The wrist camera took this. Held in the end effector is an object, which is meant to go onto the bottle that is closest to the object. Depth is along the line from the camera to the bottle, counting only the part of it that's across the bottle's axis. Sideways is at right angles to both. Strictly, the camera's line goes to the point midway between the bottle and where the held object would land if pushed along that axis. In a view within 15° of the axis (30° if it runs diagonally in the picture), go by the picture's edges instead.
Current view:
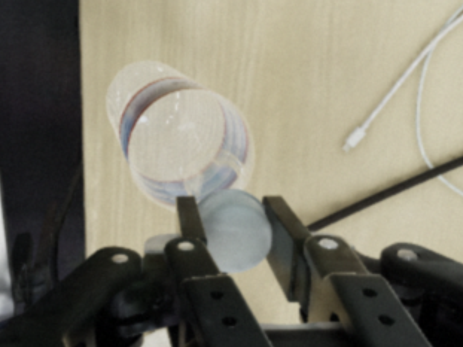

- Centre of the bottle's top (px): [222, 188]
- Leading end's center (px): [228, 224]
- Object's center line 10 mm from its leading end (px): [233, 237]
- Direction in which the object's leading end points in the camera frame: [0.02, -0.30, 0.95]
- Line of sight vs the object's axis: 28.2°
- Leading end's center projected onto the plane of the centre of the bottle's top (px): [213, 205]
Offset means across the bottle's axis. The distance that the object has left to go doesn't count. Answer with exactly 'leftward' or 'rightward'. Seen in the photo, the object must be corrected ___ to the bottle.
rightward
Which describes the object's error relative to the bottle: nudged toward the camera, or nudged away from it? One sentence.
It's nudged away from the camera.
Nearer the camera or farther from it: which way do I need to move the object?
Nearer the camera.
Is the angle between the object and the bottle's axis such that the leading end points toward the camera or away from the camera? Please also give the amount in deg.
6.6° away
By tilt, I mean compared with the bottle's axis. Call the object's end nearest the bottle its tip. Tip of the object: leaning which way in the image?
Right
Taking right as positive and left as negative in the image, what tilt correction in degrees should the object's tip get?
-7.5°
